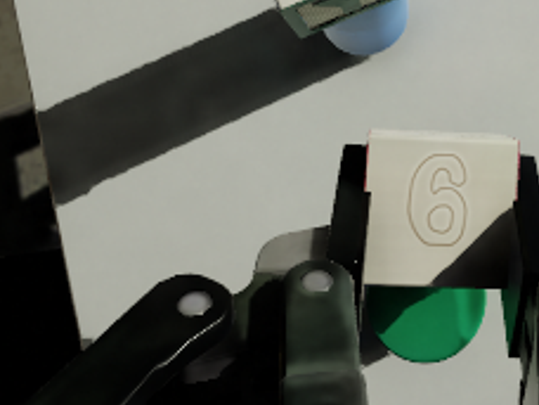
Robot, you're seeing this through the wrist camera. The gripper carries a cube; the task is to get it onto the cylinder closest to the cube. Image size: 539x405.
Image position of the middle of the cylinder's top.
(426, 297)

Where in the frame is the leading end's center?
(431, 194)

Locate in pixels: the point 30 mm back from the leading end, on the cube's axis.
(440, 212)

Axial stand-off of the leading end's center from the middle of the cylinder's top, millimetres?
Hard to tell from nearly end-on: probably 0 to 13 mm. A side view would help.

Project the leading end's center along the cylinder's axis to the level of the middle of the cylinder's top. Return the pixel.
(431, 195)

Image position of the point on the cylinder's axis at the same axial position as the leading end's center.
(426, 301)

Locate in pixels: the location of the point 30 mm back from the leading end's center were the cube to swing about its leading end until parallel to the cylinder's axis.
(431, 191)

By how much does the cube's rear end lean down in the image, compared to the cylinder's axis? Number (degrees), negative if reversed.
7.8

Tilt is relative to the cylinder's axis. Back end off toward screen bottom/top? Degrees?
Toward screen bottom, 7.8°

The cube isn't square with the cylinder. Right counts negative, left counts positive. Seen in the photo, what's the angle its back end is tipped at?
-3.4°

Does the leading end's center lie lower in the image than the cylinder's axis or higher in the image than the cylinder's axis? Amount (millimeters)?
higher, 23.7 mm

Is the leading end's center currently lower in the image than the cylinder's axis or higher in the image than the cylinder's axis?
higher

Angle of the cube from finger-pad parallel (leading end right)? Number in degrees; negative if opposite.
-0.1

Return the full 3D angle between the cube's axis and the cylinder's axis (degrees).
8.5°
